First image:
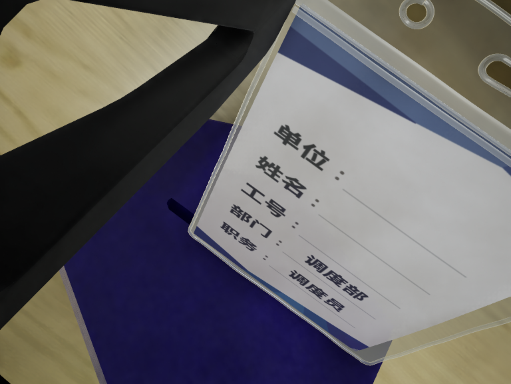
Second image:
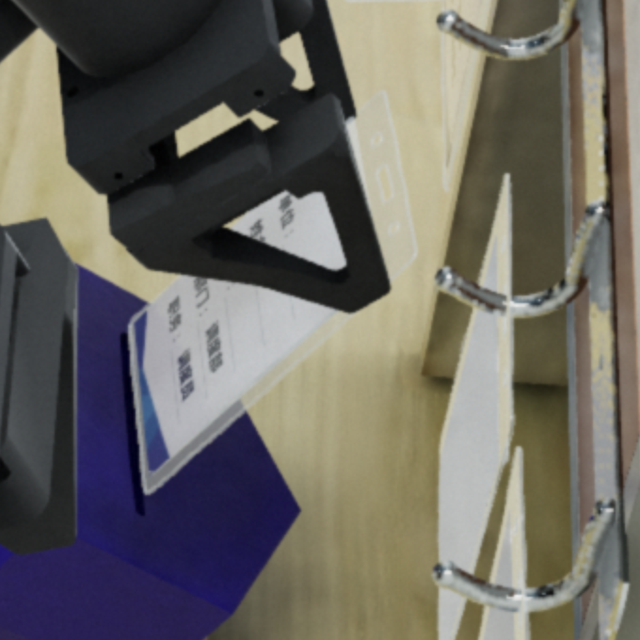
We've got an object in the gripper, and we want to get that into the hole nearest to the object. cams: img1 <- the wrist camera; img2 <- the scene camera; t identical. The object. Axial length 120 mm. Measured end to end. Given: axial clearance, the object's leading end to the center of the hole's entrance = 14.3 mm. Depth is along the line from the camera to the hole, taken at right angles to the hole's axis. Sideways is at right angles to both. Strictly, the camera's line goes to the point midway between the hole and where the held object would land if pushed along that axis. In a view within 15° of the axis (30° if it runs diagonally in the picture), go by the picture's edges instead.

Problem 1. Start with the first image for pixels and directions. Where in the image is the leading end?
(275, 298)

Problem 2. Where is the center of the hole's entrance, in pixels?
(251, 263)

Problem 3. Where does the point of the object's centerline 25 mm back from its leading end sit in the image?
(303, 276)

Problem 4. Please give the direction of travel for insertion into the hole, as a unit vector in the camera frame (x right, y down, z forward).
[-0.29, 0.43, 0.86]

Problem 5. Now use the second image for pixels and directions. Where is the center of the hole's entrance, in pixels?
(131, 420)

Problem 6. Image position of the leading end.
(134, 408)

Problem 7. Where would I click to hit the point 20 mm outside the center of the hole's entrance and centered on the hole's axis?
(172, 383)

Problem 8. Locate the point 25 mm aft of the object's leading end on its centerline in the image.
(188, 361)

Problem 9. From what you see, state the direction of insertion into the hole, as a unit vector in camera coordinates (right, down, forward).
[-0.66, 0.61, 0.45]

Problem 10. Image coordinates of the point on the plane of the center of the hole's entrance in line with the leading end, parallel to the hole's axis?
(105, 435)

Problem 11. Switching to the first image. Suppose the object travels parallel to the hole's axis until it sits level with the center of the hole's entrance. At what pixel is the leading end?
(262, 308)

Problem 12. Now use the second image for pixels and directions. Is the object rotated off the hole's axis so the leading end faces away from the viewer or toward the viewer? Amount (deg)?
1° toward

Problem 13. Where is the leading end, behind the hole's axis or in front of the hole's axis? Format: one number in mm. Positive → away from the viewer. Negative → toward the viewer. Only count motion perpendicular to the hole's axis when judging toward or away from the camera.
-16.8

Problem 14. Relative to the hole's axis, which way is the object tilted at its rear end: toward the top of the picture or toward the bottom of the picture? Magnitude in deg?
1° down

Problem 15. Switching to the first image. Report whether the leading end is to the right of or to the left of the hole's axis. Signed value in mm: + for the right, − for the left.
4.5

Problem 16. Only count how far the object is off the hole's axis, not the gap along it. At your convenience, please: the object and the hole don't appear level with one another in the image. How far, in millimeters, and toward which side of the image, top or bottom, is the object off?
Toward the bottom, 16.3 mm

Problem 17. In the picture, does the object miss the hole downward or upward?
It misses downward in the picture.
